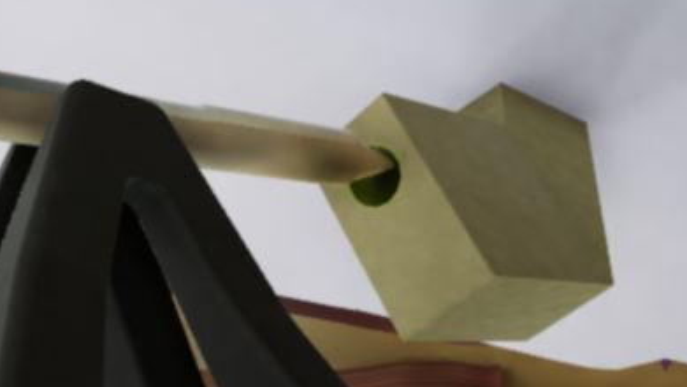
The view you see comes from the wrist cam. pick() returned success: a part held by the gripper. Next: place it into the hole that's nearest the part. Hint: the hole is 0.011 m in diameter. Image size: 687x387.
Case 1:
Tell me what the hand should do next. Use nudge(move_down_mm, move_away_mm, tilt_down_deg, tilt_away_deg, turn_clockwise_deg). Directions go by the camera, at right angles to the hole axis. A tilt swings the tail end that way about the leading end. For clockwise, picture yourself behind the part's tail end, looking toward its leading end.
nudge(2.4, 3.7, -1, -3, 0)
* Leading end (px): [391, 165]
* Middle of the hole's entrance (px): [374, 176]
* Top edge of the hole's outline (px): [379, 145]
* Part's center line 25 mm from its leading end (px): [292, 150]
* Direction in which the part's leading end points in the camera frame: [0.79, 0.13, 0.60]
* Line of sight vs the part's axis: 38 degrees
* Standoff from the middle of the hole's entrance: 0.8 mm
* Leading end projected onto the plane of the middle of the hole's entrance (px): [394, 165]
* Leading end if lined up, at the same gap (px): [371, 175]
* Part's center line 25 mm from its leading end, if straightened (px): [299, 147]
